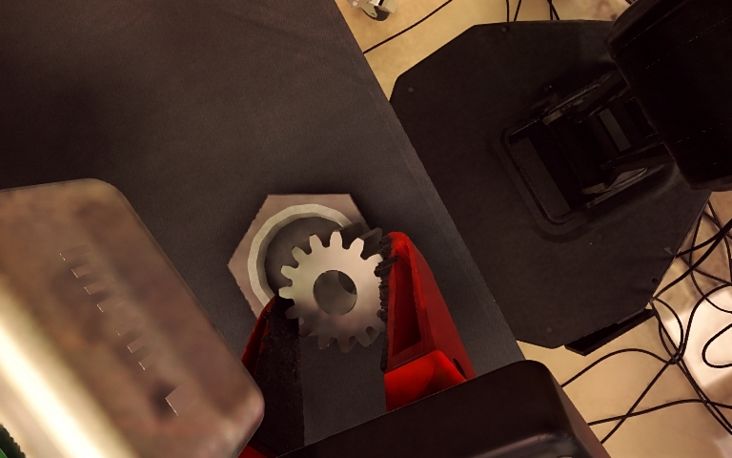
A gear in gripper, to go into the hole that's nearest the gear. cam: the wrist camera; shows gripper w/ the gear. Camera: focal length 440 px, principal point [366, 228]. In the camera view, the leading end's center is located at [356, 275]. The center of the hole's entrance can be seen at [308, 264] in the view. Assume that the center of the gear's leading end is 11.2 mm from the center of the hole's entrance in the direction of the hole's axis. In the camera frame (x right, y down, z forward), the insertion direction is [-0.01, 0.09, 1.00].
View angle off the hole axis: 7 deg
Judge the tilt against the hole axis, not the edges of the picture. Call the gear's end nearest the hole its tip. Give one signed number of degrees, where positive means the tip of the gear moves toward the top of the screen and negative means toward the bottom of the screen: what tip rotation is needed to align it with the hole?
-12
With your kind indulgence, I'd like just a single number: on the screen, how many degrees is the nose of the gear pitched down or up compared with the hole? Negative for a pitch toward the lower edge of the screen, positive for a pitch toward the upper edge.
+12°
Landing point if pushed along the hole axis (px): [357, 275]
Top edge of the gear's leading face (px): [353, 221]
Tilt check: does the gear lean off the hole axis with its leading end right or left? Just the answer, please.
Right
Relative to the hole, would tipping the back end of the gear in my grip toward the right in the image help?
Yes
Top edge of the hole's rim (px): [309, 212]
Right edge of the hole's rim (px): [360, 264]
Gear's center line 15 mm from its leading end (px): [344, 285]
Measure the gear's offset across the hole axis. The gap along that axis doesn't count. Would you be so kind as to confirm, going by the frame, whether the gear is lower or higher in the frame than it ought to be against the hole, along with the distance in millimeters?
Lower, 5 mm
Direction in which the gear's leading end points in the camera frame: [0.27, -0.13, 0.95]
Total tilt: 21 deg
